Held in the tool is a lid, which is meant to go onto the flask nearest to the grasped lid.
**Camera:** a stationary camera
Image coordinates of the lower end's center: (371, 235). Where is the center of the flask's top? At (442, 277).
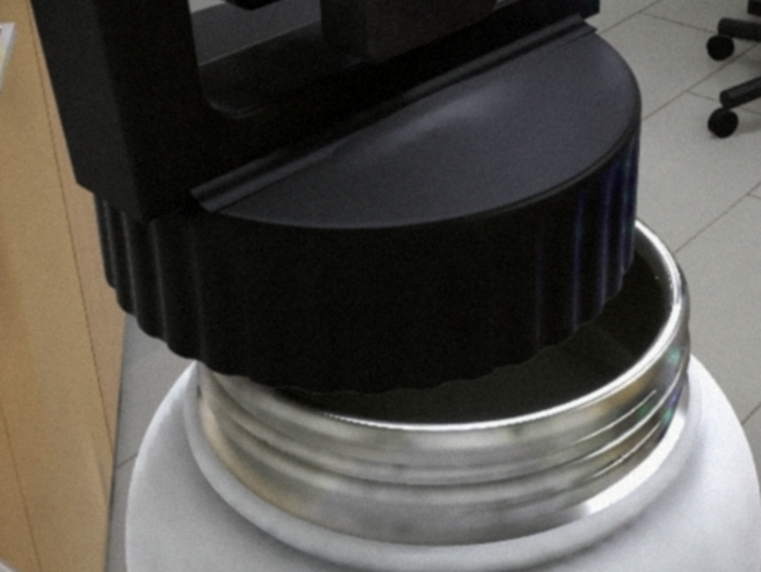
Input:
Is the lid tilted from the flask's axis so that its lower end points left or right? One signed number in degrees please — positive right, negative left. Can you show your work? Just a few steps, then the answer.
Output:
Lower end at (371, 235)
20 mm back along its center line: (366, 98)
If it were straight, that would be at (364, 96)
The difference has a component of 2.0 px right
At about 8.13 px/mm, that's 2.0 / 8.13 = 0.2 mm
Its top leans asin(0.2 / 20) = 1° that way, so its lower end points left
=> -1

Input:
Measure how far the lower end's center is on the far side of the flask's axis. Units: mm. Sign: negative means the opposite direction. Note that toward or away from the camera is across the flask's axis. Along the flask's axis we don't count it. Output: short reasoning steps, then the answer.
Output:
Lower end at (371, 235), flask at (442, 277)
Gap along the axis ≈ 2.0 mm
Pushed straight on, it lands at (371, 247)
Its miss has a component of 32.0 px to the far side
Scale that way ≈ 4.13 px/mm
Offset = 32.0 / 4.13 = 7.7 mm
=> 7.7

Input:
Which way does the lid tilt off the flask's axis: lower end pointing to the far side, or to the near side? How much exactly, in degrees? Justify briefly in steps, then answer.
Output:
If it were straight, the lid would be seen about 59° from end-on
It's seen about 57° from end-on
Its top leans 59 - 57 = 2° to the near side, so its lower end points to the far side
=> far side, 2°

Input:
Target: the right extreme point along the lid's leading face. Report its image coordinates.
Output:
(631, 230)

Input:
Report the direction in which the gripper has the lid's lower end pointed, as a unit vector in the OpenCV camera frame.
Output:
[-0.02, 0.82, 0.57]
